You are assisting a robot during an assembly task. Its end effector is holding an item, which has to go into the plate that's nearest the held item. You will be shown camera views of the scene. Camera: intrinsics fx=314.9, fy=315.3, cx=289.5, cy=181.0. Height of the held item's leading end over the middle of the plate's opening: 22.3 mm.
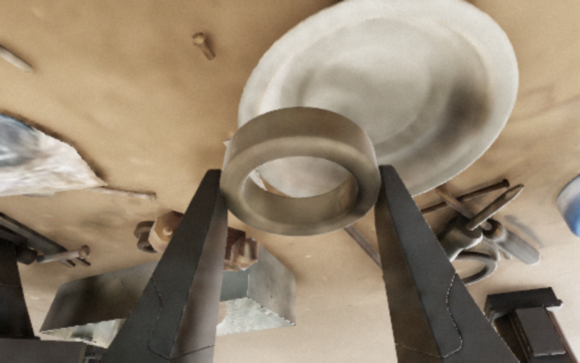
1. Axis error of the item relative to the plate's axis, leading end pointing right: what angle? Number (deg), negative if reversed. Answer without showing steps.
0.6

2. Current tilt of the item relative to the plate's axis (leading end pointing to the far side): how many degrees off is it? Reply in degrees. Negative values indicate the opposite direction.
0.6

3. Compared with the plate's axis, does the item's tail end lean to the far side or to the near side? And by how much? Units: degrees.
Near side, 0.6 degrees

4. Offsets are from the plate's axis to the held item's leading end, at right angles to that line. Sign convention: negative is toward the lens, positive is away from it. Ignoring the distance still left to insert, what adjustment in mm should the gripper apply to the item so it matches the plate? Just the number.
13.7
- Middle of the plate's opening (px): [369, 135]
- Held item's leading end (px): [299, 164]
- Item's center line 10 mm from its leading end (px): [299, 188]
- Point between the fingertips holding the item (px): [295, 173]
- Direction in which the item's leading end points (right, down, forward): [0.00, -0.77, 0.63]
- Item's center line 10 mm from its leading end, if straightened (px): [300, 188]
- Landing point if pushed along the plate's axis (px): [297, 121]
